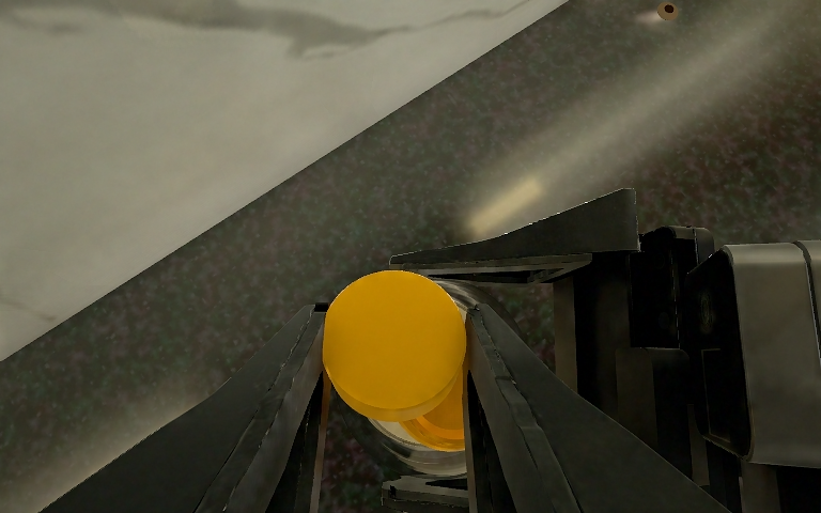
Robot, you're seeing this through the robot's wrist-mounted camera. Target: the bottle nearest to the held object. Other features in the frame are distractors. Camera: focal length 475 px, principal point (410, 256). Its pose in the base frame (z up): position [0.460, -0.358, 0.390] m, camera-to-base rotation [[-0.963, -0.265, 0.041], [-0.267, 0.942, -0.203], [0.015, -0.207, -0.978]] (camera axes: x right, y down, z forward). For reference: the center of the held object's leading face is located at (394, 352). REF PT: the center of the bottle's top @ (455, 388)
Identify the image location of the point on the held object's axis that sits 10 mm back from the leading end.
(393, 338)
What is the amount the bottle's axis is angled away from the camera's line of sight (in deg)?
7 deg
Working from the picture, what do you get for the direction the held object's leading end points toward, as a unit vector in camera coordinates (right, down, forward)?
[-0.02, 0.45, 0.89]
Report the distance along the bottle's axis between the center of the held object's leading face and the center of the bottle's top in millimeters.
Hard to tell from nearly end-on: roughly 0 to 10 mm. A side view would help.
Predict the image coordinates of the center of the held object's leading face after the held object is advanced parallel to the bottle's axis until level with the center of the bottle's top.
(394, 352)
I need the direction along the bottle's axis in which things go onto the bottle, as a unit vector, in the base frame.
[0.00, 0.00, -1.00]
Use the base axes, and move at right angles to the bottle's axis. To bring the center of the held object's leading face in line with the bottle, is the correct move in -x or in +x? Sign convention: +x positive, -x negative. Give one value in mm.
-15
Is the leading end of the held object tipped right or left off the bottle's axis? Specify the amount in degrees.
0 deg
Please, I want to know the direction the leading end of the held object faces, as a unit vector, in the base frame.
[-0.06, 0.25, -0.97]
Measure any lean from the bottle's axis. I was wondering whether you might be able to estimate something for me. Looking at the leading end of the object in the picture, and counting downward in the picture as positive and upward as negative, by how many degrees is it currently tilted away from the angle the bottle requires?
+15°
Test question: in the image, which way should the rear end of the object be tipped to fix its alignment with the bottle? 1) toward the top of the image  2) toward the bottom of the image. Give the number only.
2
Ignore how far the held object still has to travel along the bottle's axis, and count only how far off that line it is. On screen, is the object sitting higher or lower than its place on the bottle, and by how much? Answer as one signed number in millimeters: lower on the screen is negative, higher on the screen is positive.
+8 mm
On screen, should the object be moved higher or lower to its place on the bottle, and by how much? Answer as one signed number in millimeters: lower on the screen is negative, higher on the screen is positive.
-8 mm
